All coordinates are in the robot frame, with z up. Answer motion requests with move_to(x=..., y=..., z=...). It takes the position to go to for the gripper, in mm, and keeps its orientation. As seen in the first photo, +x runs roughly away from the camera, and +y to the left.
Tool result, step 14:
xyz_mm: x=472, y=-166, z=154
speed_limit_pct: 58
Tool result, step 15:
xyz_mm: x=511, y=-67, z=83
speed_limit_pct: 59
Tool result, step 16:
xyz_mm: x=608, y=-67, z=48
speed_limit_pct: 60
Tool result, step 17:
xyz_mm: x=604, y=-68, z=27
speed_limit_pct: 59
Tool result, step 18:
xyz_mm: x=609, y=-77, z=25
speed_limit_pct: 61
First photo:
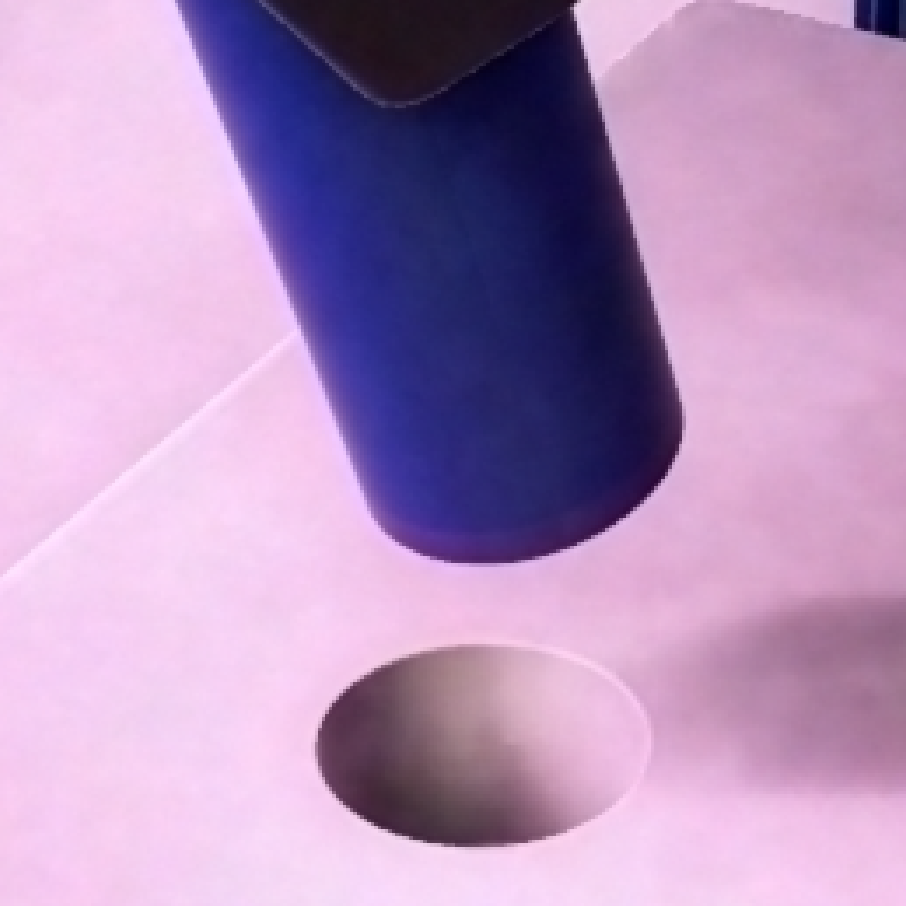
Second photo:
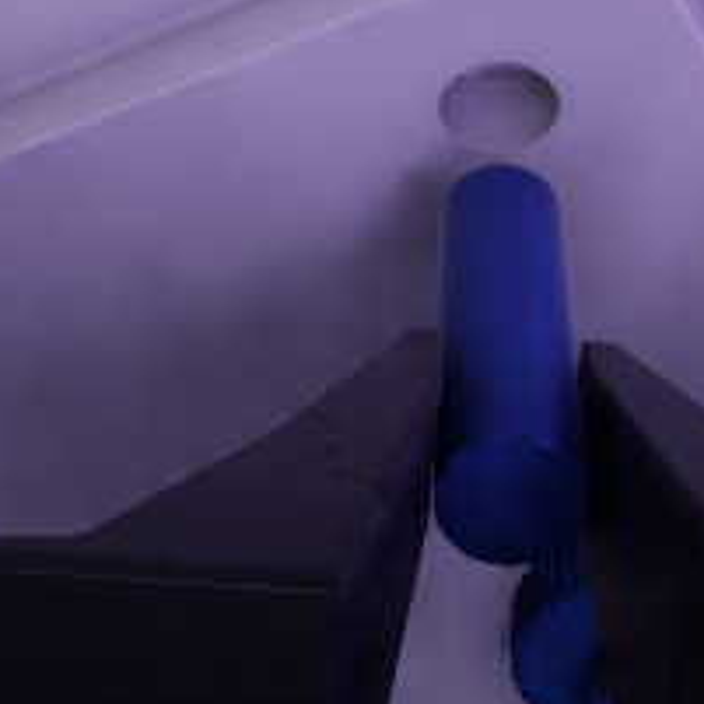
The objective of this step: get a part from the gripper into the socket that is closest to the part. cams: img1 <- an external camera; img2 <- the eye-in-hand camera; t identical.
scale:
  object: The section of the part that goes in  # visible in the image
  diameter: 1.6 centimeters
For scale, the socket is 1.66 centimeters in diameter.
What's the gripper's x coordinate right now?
609 mm

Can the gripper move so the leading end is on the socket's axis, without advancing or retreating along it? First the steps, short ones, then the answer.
Now at x=609, y=-77, z=25
Move by x=-2, y=2, z=0
x: 609 - 2 = 607
y: -77 + 2 = -75
z: 25 + 0 = 25
Final answer: move_to(x=607, y=-75, z=25)

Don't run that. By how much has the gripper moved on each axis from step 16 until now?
x=1, y=-10, z=-23
